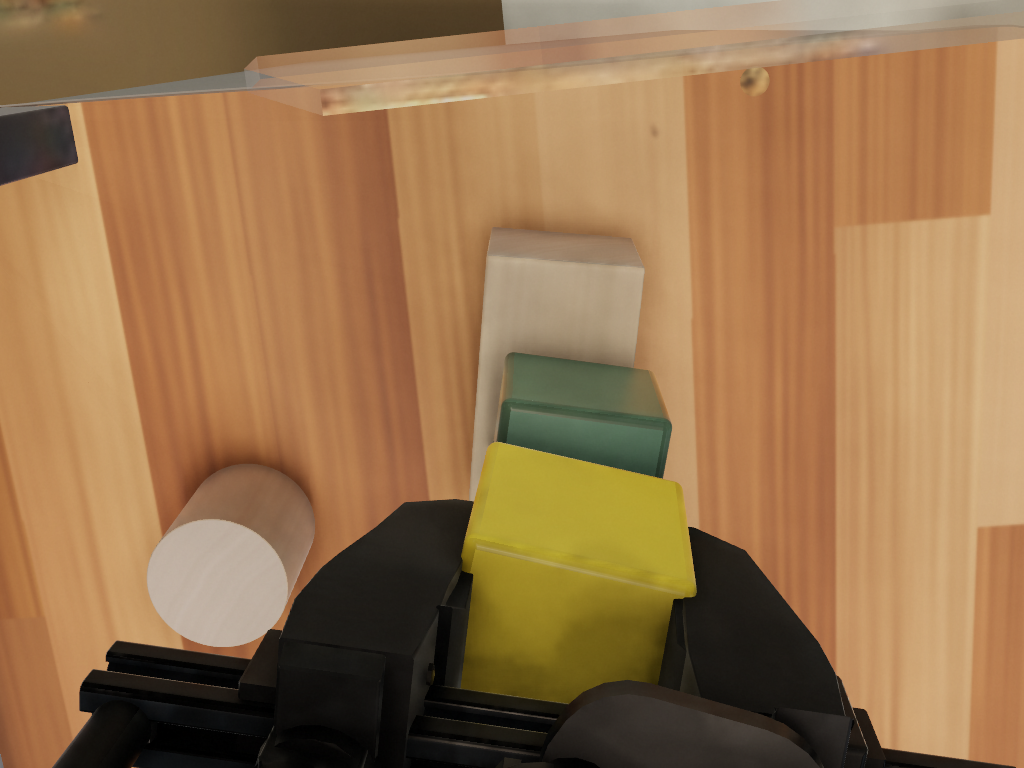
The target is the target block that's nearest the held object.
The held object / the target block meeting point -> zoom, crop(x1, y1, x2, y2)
crop(370, 330, 770, 730)
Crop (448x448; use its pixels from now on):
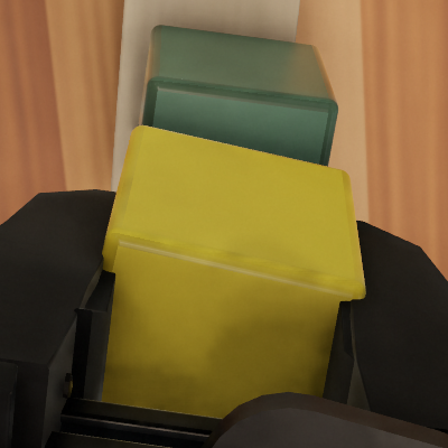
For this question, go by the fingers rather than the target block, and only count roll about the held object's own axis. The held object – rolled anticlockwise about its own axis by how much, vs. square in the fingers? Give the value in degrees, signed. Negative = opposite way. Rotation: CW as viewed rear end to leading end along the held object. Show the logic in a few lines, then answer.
Across its leading end, its midline runs from (113, 214) to (325, 261)
Square in the fingers, that would run from (111, 223) to (327, 252)
So it's rolled about 6° clockwise
=> -6
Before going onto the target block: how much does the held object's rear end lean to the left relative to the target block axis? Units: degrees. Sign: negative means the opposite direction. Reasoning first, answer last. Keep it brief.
Leading end at (219, 238)
30 mm back along its center line: (210, 365)
If it were straight, that would be at (227, 354)
The difference has a component of 18.0 px to the left
At about 9.1 px/mm, that's 18.0 / 9.1 = 2.0 mm
Its rear end leans asin(2.0 / 30) = 4° that way, so its leading end points to the right
=> +4
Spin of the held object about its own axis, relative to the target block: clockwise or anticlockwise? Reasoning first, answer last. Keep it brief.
Across its leading end, its midline runs from (113, 214) to (325, 261)
Matched to the target block, that would run from (112, 221) to (327, 254)
So it's rolled about 4° clockwise
=> clockwise
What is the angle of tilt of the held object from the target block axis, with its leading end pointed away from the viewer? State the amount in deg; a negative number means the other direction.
-3
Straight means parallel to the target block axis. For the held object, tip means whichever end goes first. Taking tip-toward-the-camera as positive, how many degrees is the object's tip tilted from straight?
3 degrees
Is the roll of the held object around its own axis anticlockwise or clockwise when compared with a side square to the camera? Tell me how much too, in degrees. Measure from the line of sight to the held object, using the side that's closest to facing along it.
9 deg clockwise
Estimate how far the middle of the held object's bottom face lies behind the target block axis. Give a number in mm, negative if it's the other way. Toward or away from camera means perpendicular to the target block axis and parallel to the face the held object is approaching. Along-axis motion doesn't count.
-0.3
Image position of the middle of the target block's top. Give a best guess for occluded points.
(230, 181)
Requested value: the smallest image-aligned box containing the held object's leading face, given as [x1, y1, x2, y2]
[93, 119, 352, 350]
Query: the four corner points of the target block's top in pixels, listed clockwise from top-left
(147, 78), (341, 103), (309, 280), (123, 257)
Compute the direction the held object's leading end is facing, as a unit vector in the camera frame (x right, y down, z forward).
[0.08, -0.34, 0.94]
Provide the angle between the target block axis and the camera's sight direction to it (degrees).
23
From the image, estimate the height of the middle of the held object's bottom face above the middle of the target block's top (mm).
19.7
